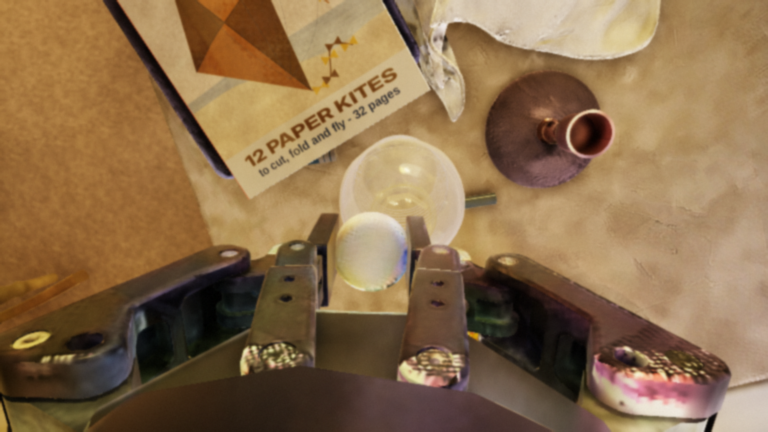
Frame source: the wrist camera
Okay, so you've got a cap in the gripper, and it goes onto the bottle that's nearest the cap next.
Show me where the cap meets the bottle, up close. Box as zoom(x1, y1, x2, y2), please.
zoom(280, 160, 490, 370)
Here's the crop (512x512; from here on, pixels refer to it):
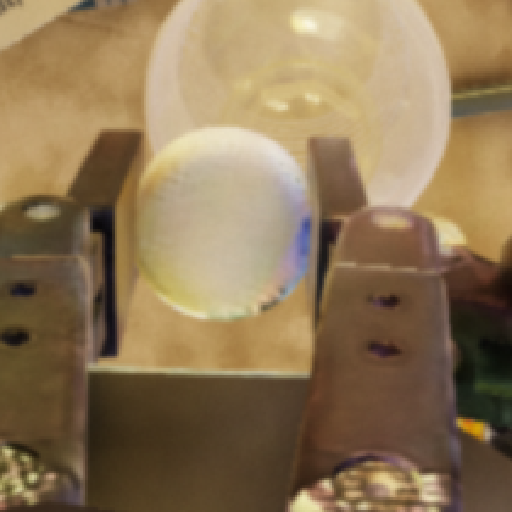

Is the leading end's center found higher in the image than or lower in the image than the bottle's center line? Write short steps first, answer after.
Leading end at (224, 214), bottle at (300, 154)
Gap along the axis ≈ 10.9 mm
Pushed straight on, it lands at (227, 196)
Its miss has a component of 42.2 px toward the bottom of the picture
Scale that way ≈ 5.69 px/mm
Offset = 42.2 / 5.69 = 7.4 mm
=> lower

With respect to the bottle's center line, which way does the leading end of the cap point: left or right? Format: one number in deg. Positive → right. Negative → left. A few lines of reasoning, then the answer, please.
Leading end at (224, 214)
10 mm back along its center line: (222, 234)
If it were straight, that would be at (220, 233)
The difference has a component of 2.0 px right
At about 6.6 px/mm, that's 2.0 / 6.6 = 0.3 mm
Its tail end leans asin(0.3 / 10) = 2° that way, so its leading end points left
=> -2

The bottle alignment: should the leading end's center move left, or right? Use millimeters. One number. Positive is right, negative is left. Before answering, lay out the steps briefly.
Leading end at (224, 214), bottle at (300, 154)
Gap along the axis ≈ 10.9 mm
Pushed straight on, it lands at (227, 196)
Its miss has a component of 72.8 px left
Scale that way ≈ 5.88 px/mm
Offset = 72.8 / 5.88 = 12.4 mm
=> +12.4

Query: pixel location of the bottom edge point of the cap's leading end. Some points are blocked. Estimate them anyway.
(224, 299)

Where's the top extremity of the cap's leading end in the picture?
(223, 126)

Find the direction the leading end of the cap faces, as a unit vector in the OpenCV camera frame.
[0.00, -0.23, 0.97]

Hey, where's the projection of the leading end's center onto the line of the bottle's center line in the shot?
(301, 170)

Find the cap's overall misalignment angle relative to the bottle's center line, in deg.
2 deg
